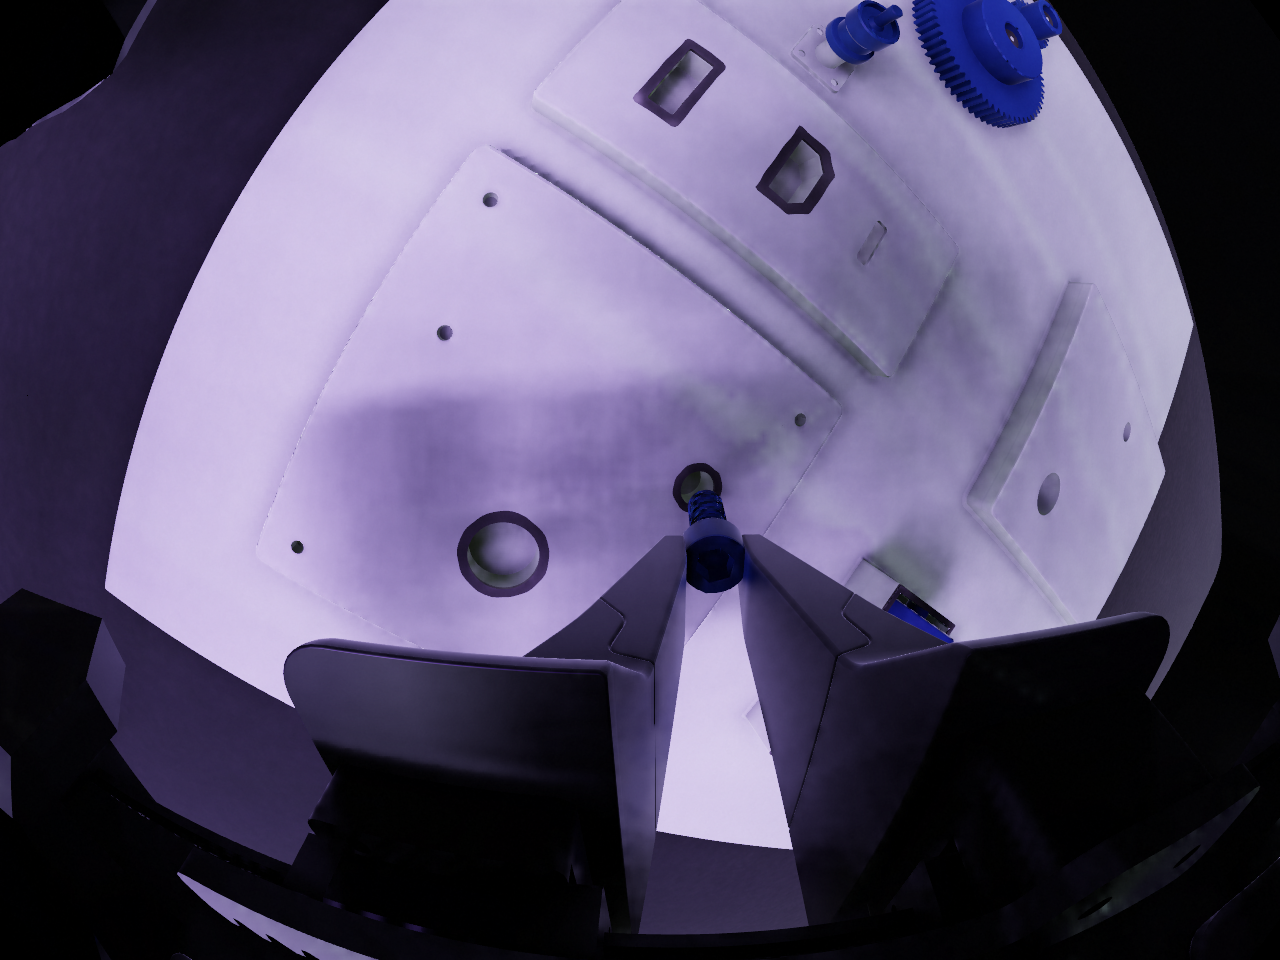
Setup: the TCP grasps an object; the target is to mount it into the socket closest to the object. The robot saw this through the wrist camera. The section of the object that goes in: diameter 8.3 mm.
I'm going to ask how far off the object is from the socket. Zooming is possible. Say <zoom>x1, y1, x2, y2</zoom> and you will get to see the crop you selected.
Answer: <zoom>660, 430, 820, 590</zoom>
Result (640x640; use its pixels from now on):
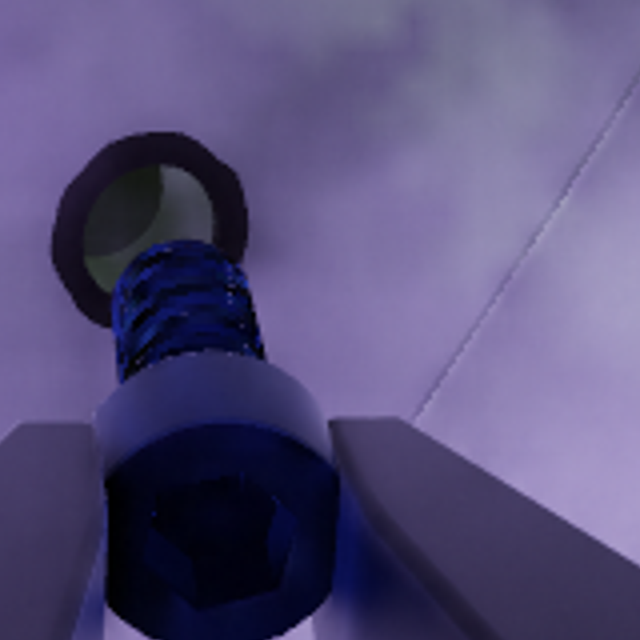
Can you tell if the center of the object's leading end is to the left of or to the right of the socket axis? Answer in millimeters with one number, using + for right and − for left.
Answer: +0.3
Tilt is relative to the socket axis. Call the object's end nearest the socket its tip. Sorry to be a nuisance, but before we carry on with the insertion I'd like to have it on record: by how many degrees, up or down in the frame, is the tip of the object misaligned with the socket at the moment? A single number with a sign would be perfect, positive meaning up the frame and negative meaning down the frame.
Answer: +5°
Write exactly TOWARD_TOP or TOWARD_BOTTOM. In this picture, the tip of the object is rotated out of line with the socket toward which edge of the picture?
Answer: TOWARD_TOP
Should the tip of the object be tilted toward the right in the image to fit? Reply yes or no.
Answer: no
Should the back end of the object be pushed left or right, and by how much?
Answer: Right, 17°
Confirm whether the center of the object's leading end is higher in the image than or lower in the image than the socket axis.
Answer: Lower
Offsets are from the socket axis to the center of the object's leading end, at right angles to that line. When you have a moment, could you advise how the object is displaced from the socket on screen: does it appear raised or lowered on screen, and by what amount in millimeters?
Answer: Lowered, 2.7 mm
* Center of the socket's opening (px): [151, 235]
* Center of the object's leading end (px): [180, 300]
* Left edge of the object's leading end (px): [110, 297]
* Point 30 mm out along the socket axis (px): [366, 412]
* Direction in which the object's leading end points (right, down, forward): [0.04, -0.36, 0.93]
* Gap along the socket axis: 4.3 mm
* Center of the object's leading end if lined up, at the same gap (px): [177, 256]
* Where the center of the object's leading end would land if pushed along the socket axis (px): [155, 277]
